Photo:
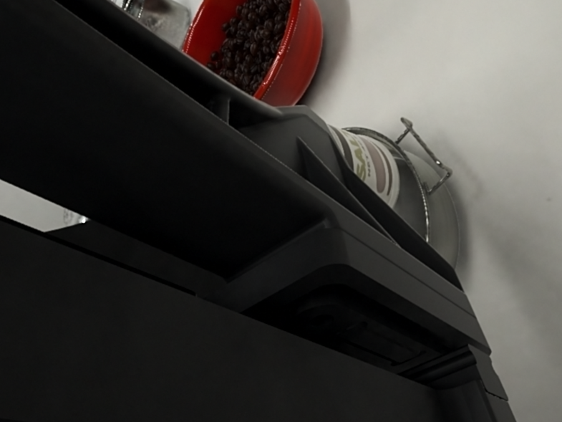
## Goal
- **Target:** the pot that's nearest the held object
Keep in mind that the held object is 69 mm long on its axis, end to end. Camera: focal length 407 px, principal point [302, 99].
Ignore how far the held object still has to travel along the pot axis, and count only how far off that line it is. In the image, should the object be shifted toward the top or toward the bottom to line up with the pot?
Toward the bottom
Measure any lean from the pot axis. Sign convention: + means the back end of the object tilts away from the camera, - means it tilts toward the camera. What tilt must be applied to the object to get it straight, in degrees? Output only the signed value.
+15
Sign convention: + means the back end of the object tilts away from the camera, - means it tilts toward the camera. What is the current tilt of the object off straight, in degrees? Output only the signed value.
-15
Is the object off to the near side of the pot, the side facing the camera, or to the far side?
near
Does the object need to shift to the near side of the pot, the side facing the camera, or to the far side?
far
